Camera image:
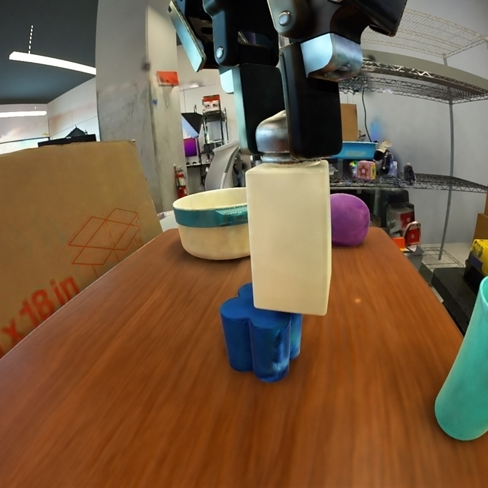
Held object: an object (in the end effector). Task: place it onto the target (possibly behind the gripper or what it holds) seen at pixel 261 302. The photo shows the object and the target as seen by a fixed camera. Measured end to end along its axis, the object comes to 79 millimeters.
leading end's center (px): [296, 289]
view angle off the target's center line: 55°
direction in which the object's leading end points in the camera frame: [0.11, 0.90, 0.43]
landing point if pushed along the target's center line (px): [295, 304]
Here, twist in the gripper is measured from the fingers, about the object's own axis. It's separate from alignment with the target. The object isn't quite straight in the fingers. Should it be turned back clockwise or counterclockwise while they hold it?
It should be turned back clockwise, 34 degrees.
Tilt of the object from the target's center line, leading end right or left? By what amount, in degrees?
right, 1°
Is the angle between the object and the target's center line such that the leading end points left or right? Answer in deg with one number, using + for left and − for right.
-1
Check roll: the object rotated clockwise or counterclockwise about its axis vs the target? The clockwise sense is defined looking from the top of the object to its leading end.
counterclockwise
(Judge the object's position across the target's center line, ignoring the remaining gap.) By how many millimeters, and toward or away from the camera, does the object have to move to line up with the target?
3 mm away from the camera.
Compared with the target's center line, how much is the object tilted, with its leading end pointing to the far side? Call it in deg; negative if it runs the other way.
4
